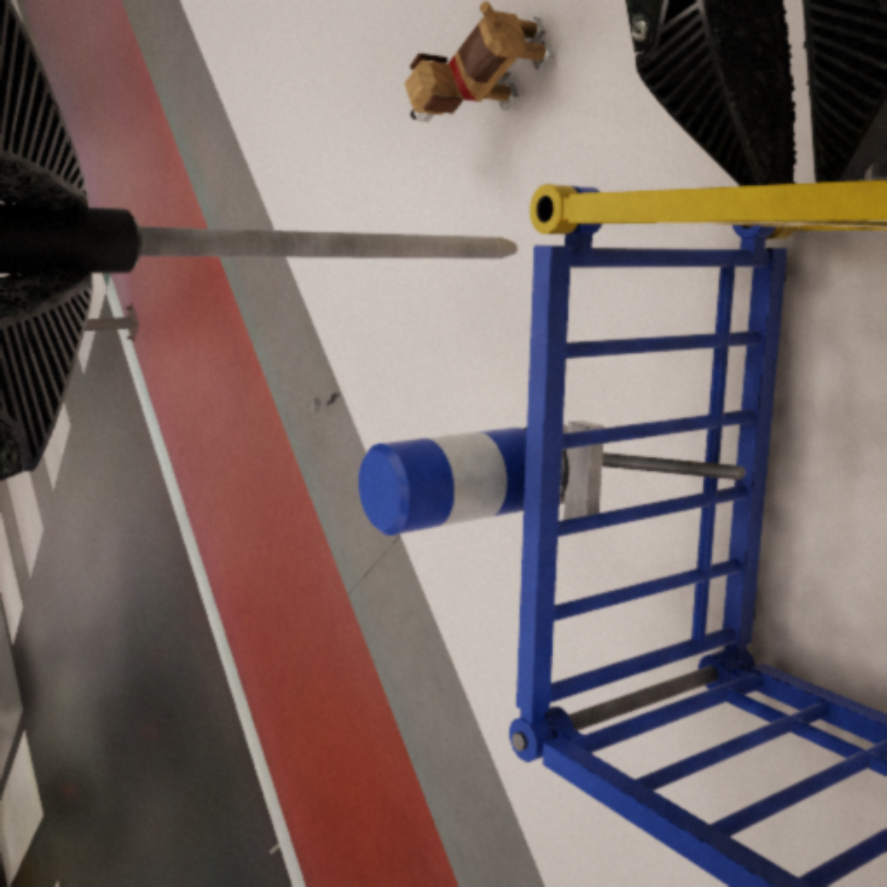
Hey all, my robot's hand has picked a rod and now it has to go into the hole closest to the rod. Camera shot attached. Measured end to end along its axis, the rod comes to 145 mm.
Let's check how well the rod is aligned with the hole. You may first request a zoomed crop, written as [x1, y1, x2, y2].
[450, 130, 640, 320]
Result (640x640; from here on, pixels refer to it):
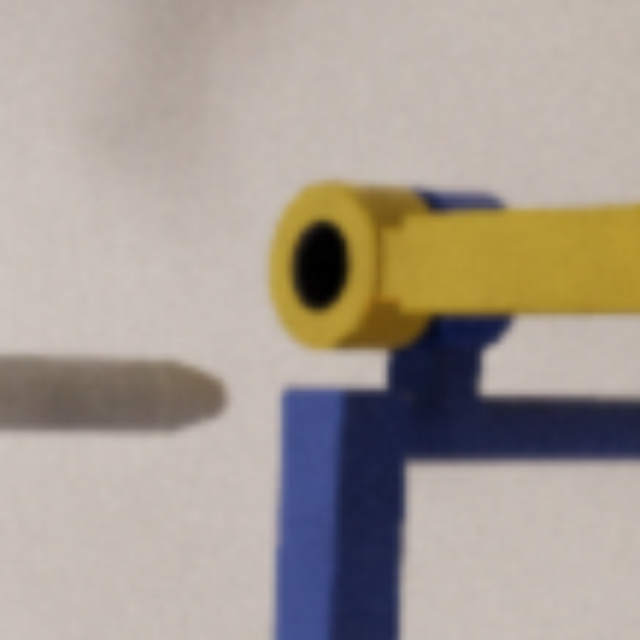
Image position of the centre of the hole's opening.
(319,266)
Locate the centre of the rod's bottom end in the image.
(212,397)
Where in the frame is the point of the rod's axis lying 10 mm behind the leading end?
(123,395)
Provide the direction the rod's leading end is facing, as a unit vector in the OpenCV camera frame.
[0.76, -0.11, 0.64]
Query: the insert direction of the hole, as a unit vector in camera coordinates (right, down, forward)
[0.82, -0.10, 0.56]
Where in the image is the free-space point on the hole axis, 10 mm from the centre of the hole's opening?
(227,262)
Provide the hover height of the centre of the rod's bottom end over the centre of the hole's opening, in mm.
14.0
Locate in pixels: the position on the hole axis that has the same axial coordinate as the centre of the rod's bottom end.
(188,261)
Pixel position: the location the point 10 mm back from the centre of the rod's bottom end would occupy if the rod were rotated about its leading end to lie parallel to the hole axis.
(115,396)
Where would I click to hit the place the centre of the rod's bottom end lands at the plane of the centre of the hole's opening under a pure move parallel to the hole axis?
(343,398)
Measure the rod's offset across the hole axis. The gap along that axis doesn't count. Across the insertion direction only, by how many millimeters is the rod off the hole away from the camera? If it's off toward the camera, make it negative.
-3.8 mm
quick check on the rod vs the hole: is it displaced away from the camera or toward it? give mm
toward the camera, 3.8 mm
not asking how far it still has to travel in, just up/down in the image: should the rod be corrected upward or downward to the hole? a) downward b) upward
b
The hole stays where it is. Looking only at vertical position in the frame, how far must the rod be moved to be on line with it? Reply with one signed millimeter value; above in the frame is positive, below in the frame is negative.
+10.9 mm
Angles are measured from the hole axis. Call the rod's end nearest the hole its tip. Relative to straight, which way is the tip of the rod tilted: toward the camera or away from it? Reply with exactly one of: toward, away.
away
